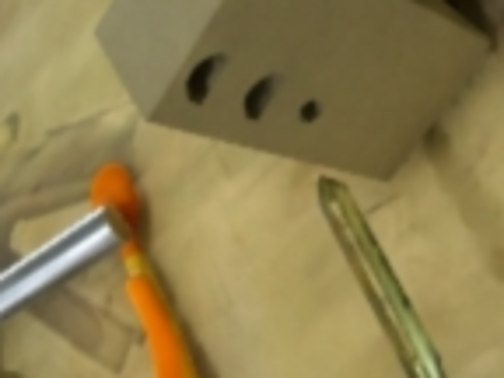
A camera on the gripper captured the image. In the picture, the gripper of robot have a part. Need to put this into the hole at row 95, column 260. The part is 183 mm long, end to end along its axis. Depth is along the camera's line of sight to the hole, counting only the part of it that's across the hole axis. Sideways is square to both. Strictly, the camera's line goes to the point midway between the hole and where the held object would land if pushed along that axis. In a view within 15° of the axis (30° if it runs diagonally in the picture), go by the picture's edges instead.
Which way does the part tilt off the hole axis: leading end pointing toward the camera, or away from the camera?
toward

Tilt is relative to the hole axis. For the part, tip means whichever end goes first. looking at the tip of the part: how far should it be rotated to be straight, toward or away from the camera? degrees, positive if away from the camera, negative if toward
+5°

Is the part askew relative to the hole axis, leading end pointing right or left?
right

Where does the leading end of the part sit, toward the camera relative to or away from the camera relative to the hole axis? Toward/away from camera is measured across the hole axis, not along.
away

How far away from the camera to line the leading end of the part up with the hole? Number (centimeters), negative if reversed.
-0.81
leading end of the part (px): (318,176)
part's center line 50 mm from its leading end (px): (409,339)
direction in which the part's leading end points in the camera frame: [-0.38, -0.67, 0.63]
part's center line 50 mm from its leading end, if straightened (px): (429,316)
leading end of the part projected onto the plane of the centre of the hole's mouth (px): (269,113)
